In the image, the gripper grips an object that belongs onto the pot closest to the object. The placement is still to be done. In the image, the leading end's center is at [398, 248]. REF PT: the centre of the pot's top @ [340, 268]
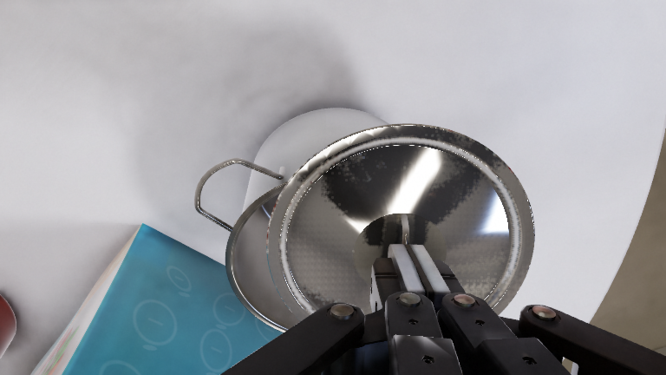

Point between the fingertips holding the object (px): [401, 269]
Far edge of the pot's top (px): [353, 342]
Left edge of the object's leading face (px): [285, 261]
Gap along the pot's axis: 11.1 mm
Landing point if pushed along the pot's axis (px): [394, 230]

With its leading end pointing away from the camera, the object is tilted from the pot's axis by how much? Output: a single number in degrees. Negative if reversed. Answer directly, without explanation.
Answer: 10

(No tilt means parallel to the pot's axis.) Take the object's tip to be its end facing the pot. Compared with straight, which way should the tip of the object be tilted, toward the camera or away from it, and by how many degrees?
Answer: Toward the camera, 10°

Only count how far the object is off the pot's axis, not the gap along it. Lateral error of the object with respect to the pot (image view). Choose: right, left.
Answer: Right

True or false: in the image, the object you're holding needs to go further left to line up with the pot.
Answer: True

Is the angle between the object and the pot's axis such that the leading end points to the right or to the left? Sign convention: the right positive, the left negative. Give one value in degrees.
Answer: 1

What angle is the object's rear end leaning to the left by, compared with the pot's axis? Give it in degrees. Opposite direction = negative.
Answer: 1

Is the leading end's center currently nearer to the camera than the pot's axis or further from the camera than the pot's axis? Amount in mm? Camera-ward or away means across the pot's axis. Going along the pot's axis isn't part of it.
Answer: Nearer, 17.0 mm
